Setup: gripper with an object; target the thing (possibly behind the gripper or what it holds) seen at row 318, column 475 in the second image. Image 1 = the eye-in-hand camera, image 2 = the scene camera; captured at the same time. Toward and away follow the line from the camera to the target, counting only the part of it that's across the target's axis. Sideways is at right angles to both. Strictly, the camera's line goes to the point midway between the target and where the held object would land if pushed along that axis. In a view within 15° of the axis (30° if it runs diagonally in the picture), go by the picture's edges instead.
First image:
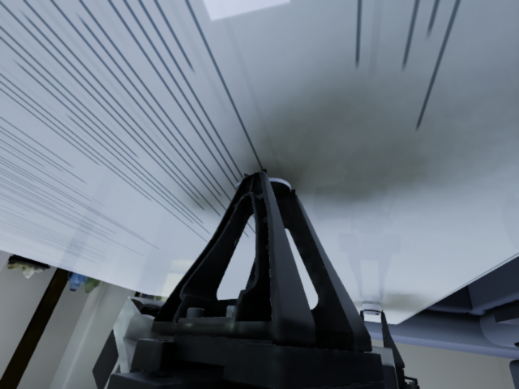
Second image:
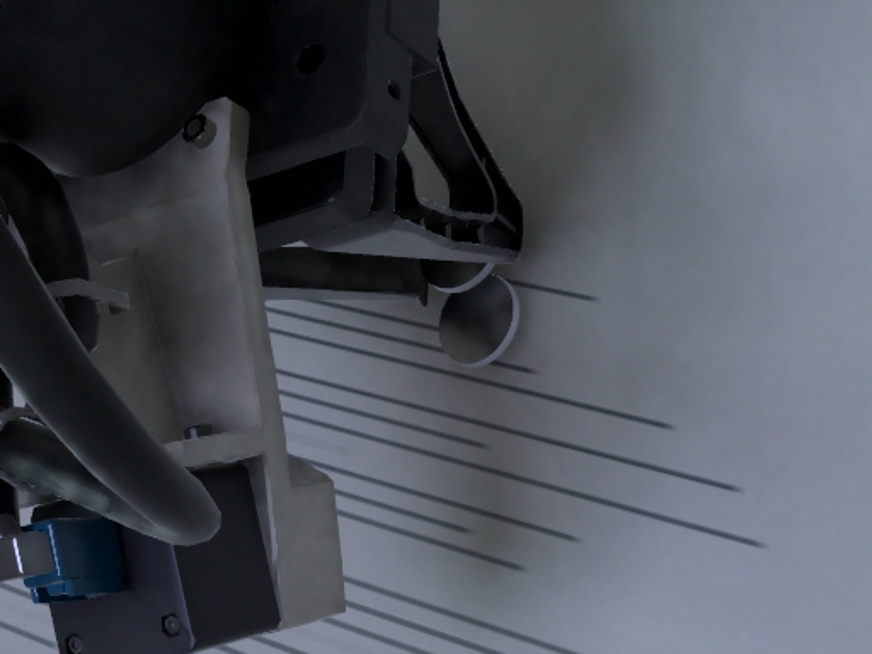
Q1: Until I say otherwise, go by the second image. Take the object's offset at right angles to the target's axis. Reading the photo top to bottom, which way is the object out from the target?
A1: Toward the top
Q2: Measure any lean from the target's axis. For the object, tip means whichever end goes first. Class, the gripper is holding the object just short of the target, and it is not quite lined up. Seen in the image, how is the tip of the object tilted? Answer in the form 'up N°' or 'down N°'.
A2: down 6°
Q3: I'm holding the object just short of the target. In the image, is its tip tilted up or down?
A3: Down
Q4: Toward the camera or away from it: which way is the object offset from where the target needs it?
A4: Away
